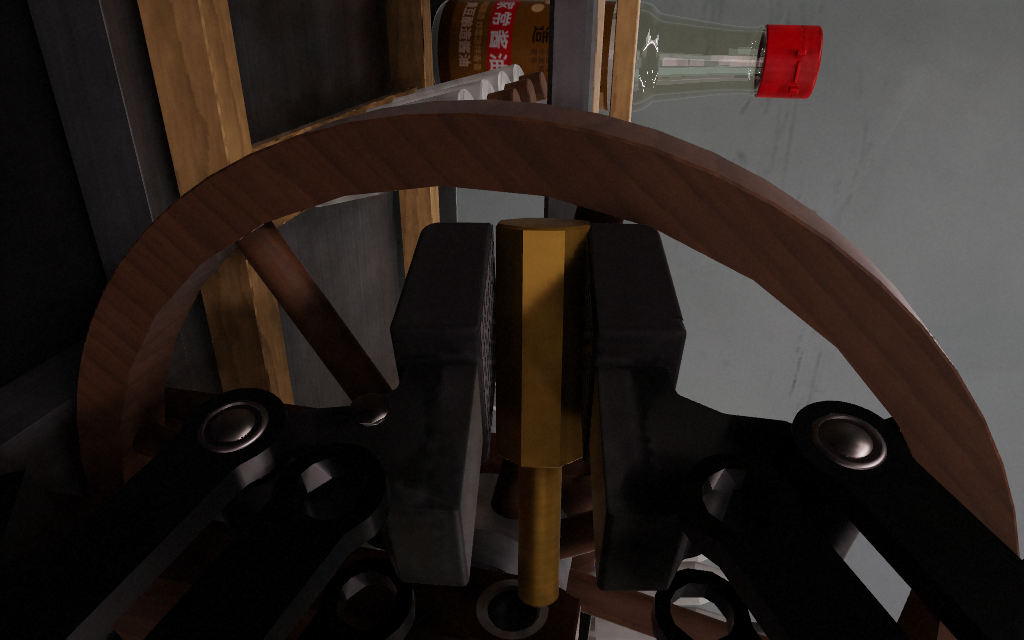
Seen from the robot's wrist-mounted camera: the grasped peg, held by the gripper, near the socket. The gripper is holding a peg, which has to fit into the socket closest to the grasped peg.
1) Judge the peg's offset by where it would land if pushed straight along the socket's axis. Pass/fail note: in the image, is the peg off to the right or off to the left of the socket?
Off to the right

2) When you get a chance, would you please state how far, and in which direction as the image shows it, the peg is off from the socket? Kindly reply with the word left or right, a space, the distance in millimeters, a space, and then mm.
right 3 mm

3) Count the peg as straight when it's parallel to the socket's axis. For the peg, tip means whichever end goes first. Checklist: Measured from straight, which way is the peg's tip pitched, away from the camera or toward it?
The tip is pitched 12° toward the camera.
